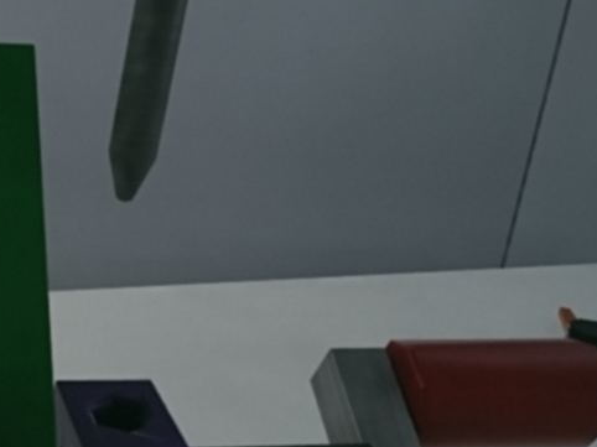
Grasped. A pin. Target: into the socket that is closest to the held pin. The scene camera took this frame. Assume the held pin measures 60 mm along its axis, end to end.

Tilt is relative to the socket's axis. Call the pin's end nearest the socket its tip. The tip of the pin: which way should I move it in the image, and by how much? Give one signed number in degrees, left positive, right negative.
-4°
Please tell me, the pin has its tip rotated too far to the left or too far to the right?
Too far to the left.
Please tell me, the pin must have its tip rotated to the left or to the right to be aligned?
To the right.
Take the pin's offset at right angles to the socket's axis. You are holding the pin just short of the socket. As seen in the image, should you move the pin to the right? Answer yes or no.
Yes
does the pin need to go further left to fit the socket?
no
